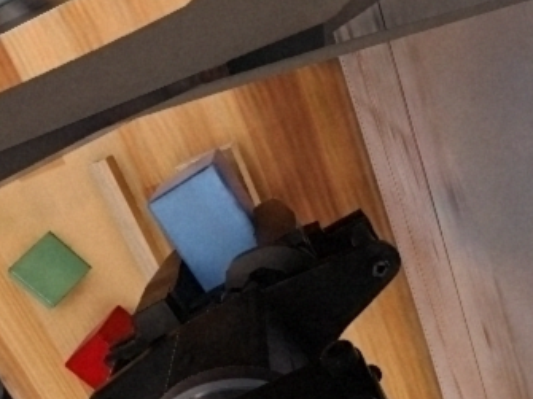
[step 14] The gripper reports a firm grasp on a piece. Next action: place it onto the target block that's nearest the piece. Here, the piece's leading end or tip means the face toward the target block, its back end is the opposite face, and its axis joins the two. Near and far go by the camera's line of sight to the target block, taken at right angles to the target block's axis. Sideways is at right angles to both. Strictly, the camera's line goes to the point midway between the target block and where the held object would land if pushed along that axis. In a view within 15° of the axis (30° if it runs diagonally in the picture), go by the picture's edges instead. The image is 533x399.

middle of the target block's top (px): (227, 216)
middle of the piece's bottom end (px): (226, 224)
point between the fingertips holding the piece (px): (237, 246)
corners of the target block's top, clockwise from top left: (172, 168), (230, 144), (279, 261), (225, 280)
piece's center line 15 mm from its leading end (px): (224, 236)
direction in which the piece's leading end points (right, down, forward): [0.01, -0.30, 0.95]
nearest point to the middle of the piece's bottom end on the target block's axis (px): (221, 230)

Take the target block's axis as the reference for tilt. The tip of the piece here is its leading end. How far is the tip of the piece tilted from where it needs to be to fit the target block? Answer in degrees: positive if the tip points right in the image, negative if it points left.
-3°

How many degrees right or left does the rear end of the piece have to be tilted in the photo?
3° left.

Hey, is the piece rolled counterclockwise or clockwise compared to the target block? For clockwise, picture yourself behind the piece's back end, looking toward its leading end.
counterclockwise

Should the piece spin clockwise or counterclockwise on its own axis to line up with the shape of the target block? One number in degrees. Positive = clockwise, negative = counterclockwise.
9

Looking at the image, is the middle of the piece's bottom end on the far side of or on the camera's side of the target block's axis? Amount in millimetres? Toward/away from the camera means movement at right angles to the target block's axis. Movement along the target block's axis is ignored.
3.3 mm to the camera's side
